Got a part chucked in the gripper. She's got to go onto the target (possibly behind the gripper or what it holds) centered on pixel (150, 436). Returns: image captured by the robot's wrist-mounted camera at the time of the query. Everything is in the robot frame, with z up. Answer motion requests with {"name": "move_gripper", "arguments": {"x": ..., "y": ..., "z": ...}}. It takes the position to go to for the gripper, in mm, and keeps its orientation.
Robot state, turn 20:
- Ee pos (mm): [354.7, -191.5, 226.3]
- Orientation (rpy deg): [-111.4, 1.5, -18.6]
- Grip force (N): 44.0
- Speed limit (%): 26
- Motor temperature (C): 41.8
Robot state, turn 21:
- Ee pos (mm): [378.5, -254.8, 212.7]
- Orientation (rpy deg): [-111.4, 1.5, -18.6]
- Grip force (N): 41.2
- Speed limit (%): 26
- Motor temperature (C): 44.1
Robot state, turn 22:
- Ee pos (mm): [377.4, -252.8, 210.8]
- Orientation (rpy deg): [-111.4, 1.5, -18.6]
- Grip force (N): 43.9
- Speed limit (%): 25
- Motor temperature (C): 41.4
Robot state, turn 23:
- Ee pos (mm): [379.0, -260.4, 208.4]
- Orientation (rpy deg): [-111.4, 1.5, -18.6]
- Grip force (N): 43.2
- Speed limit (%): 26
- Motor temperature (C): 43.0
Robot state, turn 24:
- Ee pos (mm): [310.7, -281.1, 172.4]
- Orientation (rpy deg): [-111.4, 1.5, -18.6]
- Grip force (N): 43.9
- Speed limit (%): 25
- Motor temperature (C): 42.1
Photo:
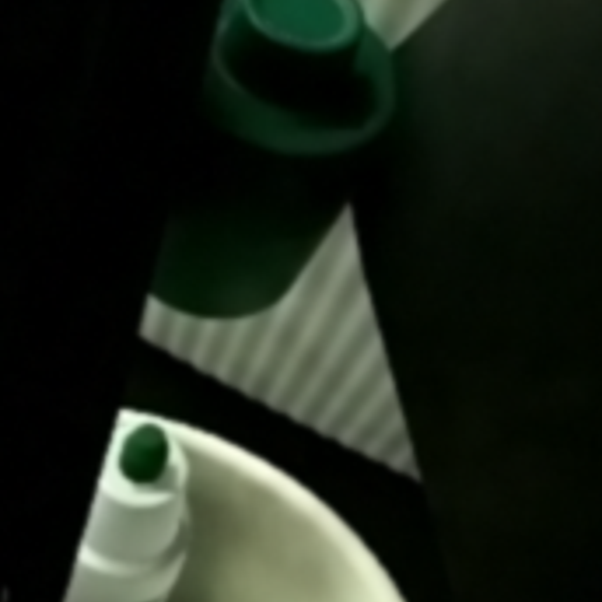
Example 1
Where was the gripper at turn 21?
[378.5, -254.8, 212.7]
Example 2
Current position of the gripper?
[310.7, -281.1, 172.4]
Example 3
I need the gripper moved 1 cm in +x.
{"name": "move_gripper", "arguments": {"x": 320.7, "y": -281.1, "z": 172.4}}
